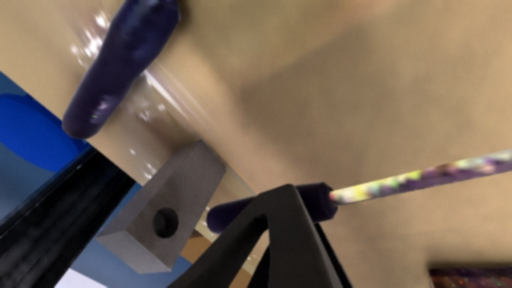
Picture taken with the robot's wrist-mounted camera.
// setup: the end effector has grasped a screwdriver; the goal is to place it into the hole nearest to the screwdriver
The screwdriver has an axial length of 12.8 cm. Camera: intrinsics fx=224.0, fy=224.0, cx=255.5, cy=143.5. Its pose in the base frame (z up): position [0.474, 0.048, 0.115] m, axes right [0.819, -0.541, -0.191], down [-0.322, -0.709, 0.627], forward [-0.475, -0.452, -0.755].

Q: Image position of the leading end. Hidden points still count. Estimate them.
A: (214, 220)

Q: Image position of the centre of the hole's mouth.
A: (166, 222)

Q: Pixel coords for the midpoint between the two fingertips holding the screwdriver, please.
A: (287, 205)

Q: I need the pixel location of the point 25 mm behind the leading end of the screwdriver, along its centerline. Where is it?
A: (257, 211)

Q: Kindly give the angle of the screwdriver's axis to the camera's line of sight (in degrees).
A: 42 deg

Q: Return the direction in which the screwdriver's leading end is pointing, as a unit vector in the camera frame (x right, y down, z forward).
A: [-0.77, 0.32, 0.55]

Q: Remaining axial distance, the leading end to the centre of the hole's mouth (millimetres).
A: 30.6 mm

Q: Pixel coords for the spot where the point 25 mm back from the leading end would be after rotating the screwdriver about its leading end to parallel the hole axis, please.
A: (260, 210)

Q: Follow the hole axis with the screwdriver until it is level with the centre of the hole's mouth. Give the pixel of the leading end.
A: (171, 229)

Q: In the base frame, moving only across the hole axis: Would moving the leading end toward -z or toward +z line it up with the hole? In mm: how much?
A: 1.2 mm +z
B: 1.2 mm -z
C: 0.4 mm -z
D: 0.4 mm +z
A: B

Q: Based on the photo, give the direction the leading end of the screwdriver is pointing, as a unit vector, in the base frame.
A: [-1.00, -0.06, -0.07]

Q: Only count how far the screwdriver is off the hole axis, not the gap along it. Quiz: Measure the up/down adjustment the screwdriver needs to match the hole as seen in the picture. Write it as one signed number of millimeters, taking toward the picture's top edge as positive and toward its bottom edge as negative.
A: +4.2 mm

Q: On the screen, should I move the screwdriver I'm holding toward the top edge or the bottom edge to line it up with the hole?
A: top

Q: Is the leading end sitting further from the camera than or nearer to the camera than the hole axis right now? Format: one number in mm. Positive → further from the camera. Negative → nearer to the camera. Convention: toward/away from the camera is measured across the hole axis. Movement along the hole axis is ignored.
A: 2.9

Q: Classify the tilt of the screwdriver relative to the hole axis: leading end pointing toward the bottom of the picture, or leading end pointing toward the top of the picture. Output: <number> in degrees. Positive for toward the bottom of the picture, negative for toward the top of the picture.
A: 0

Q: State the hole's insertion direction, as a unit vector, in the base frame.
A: [-1.00, 0.00, 0.00]
